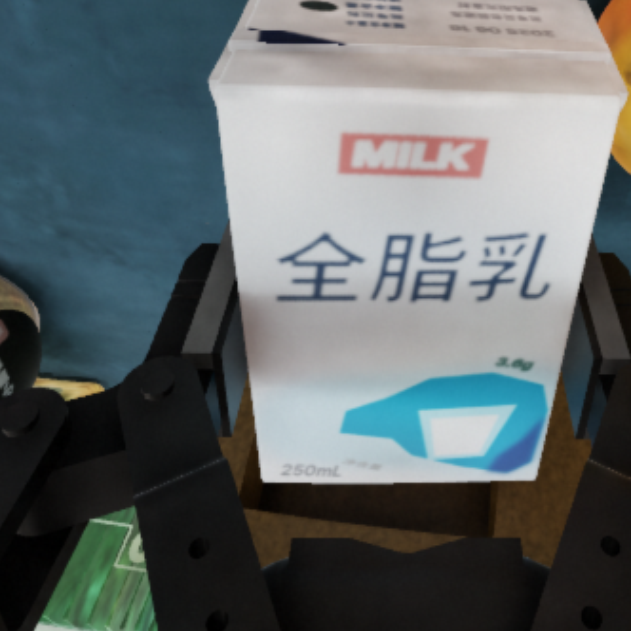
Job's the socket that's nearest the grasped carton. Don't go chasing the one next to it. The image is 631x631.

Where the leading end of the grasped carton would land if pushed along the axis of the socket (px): (401, 454)
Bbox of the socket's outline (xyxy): [232, 344, 504, 543]
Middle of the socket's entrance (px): (378, 435)
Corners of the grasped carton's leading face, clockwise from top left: (288, 337), (517, 340), (537, 485), (260, 485)
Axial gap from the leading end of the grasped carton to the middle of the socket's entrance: 31.5 mm
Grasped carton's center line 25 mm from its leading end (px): (406, 339)
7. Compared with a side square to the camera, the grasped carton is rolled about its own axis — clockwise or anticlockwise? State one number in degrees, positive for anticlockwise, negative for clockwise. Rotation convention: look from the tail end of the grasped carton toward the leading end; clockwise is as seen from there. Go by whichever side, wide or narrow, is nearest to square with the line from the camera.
2
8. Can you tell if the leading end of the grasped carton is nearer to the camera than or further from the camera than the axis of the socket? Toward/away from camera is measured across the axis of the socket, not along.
Nearer
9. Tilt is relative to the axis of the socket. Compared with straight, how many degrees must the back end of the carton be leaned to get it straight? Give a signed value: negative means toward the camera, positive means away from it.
-11°
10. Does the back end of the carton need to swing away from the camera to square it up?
No
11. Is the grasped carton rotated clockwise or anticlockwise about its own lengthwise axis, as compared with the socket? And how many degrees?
7° anticlockwise
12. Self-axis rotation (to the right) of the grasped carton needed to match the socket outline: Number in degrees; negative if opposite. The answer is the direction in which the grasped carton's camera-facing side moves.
-7
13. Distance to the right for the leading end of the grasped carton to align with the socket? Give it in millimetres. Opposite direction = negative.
-6.3
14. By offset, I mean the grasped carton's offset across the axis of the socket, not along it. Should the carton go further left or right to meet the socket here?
left
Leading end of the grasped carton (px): (402, 405)
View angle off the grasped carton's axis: 34°
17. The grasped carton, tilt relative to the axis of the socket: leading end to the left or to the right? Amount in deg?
1° left
